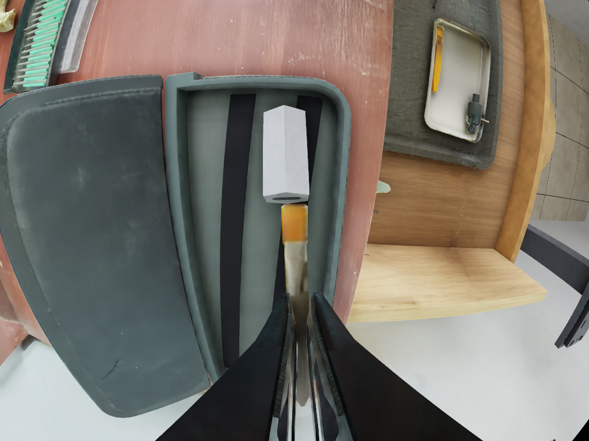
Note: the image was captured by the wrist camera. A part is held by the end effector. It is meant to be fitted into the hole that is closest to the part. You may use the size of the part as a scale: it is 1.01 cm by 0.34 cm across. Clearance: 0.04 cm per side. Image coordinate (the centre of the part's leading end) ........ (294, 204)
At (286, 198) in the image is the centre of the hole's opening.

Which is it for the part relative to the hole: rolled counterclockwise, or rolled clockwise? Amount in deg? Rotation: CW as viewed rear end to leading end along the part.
15 degrees clockwise
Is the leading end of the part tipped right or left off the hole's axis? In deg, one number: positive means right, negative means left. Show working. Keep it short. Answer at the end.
Leading end at (294, 204)
50 mm back along its center line: (299, 330)
If it were straight, that would be at (298, 334)
The difference has a component of 1.0 px right
At about 2.59 px/mm, that's 1.0 / 2.59 = 0.4 mm
Its rear end leans asin(0.4 / 50) = 0° that way
Answer: 0
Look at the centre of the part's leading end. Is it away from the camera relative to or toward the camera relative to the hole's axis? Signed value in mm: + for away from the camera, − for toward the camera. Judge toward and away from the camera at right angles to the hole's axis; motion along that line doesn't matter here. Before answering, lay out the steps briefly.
Leading end at (294, 204), hole at (286, 198)
Gap along the axis ≈ 2.2 mm
Pushed straight in, it lands at (294, 198)
Its miss has a component of 0.3 px away from the camera
Scale that way ≈ 0.61 px/mm
Offset = 0.3 / 0.61 = 0.5 mm
Answer: 0.5
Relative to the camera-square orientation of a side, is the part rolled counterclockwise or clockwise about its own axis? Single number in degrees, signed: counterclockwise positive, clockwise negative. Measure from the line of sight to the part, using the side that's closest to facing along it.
-16
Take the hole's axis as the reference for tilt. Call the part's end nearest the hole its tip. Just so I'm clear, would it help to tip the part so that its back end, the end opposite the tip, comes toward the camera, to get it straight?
Yes
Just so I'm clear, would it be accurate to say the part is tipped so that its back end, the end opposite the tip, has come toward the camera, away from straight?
No
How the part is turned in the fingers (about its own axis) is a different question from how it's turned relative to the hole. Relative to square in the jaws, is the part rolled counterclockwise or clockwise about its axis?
clockwise
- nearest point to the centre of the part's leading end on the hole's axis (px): (286, 204)
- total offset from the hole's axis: 2.9 mm
